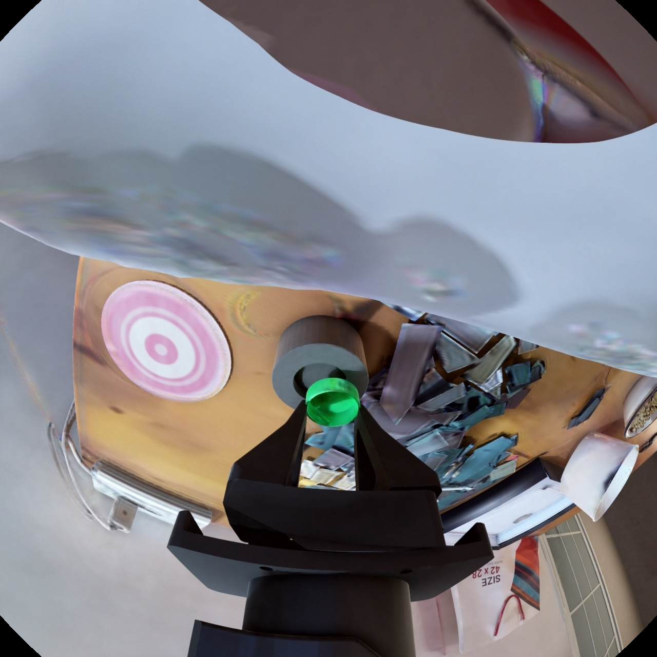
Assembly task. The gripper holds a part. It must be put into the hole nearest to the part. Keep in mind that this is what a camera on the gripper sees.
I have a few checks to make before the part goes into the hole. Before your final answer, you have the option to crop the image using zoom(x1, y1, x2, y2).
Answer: zoom(250, 310, 400, 460)
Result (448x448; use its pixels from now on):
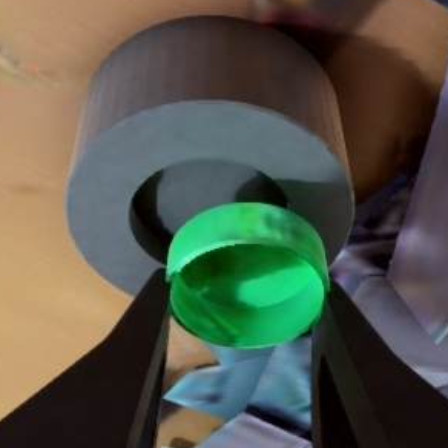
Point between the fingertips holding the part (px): [244, 299]
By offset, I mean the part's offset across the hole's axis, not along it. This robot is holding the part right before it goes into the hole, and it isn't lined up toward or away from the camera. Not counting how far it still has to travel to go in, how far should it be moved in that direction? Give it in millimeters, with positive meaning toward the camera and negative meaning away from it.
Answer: +3.1 mm
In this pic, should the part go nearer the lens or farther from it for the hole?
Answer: Nearer
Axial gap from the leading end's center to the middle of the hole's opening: 6.8 mm
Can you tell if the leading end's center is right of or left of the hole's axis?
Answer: Right
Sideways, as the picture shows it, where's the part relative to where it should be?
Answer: Too far right
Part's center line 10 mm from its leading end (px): [247, 294]
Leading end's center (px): [246, 255]
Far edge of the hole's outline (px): [211, 275]
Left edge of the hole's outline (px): [128, 220]
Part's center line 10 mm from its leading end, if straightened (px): [247, 295]
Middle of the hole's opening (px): [209, 220]
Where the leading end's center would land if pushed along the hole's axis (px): [245, 231]
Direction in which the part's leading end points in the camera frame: [0.00, -0.53, 0.85]
